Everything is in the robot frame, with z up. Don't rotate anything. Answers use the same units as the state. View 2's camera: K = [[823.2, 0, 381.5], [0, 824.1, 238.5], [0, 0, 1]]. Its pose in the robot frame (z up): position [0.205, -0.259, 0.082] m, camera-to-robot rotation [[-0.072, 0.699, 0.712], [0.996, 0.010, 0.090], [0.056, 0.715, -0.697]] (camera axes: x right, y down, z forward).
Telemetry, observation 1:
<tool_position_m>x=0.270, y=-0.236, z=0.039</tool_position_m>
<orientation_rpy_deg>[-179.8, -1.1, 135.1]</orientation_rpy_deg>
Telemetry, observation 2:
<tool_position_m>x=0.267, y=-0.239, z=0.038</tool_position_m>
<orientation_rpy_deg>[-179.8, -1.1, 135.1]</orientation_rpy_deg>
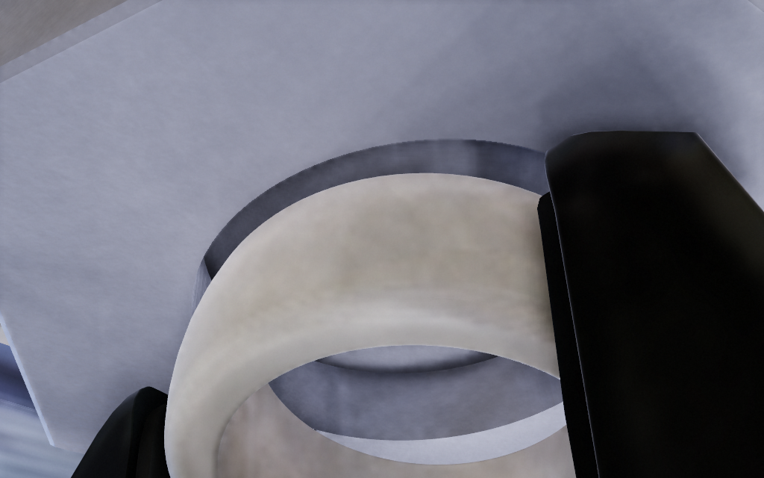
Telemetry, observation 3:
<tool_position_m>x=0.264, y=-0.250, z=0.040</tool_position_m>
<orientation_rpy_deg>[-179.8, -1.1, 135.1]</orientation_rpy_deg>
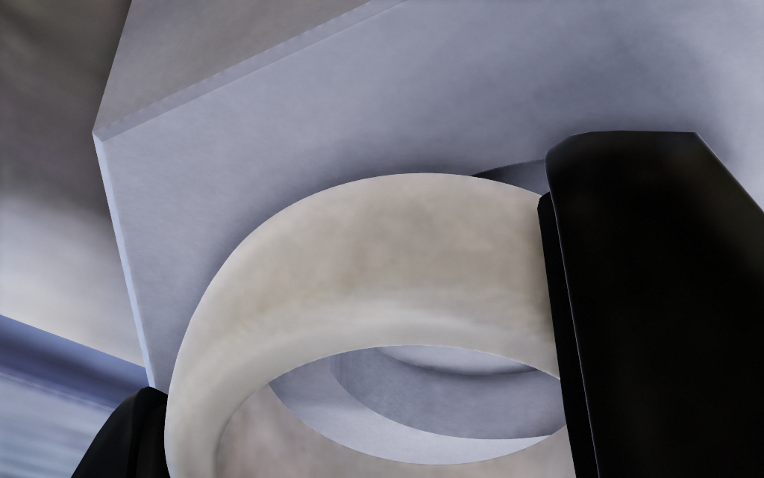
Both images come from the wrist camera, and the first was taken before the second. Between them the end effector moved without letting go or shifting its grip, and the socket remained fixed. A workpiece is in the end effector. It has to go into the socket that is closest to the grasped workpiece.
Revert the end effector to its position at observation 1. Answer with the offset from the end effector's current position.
x=0.006, y=0.014, z=-0.001
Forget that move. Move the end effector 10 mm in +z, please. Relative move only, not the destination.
x=0.000, y=0.000, z=0.010
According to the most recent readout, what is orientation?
[-179.8, -1.1, 135.1]
